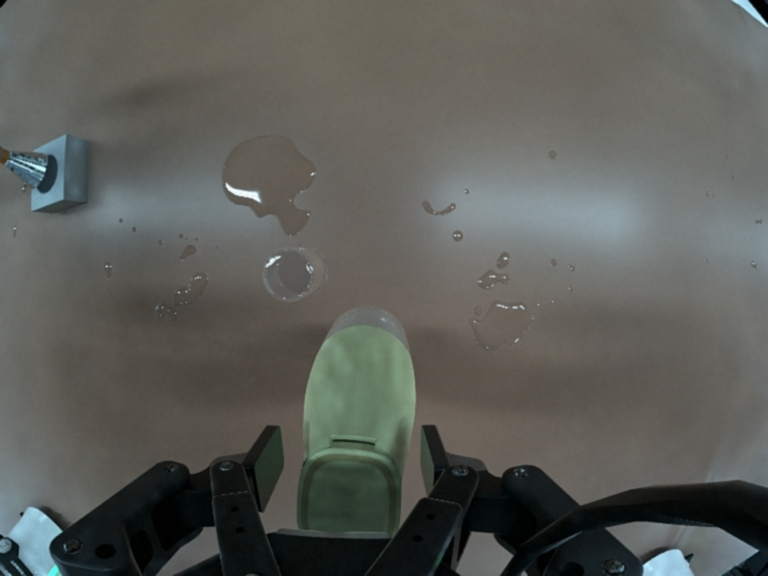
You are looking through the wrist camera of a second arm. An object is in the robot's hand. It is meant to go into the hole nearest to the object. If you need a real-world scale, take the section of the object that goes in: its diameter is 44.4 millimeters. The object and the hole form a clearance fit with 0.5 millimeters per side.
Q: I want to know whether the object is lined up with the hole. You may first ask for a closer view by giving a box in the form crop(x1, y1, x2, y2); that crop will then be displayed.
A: crop(0, 120, 100, 220)
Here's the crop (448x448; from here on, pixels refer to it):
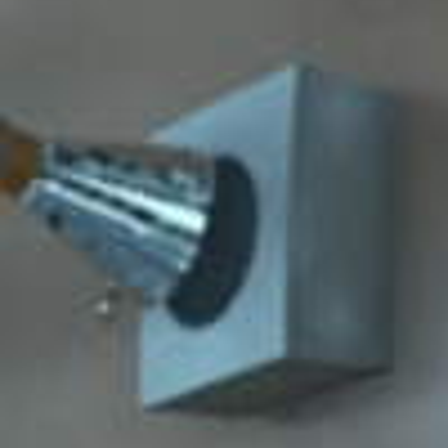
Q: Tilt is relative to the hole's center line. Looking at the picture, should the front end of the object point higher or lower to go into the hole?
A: higher
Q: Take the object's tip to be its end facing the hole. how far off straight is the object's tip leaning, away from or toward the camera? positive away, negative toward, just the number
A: -10°
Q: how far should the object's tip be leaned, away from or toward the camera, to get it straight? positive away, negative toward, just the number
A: +10°
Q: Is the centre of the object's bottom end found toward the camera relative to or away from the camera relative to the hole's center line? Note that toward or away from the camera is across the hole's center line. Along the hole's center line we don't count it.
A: Away
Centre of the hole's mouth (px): (207, 242)
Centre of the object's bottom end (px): (170, 228)
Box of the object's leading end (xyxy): [129, 147, 214, 310]
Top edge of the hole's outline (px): (228, 156)
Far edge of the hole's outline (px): (164, 234)
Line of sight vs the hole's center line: 53°
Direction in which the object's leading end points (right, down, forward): [0.12, 0.09, 0.99]
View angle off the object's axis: 65°
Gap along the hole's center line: 6 mm
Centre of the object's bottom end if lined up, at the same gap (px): (191, 239)
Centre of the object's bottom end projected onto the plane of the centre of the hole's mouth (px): (186, 231)
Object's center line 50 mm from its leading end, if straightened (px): (30, 201)
